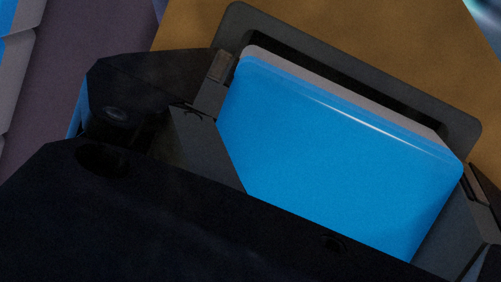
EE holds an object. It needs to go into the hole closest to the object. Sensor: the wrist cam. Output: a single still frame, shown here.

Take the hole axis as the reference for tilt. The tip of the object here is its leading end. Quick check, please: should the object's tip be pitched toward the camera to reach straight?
Yes

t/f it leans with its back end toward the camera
true

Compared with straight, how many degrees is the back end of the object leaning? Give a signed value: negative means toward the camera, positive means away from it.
-5°

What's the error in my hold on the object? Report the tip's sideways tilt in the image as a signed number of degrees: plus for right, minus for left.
-9°

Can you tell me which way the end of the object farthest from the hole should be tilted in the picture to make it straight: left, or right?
Left
